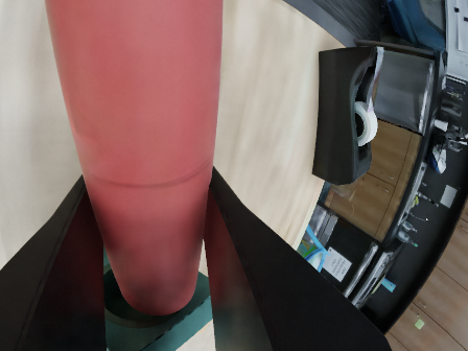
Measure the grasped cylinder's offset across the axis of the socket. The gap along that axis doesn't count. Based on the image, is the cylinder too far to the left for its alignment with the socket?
No
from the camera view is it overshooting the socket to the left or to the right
to the right
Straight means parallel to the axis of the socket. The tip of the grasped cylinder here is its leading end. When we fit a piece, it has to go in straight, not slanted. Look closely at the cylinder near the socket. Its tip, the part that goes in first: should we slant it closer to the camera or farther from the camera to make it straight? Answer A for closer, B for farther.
A
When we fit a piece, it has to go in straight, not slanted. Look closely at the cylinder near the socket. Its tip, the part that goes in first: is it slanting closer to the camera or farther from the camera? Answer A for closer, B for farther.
B
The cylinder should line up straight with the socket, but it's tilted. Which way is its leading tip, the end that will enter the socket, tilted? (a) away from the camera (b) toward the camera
a
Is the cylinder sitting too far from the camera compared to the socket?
No
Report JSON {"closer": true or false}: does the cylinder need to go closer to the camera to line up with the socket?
{"closer": false}
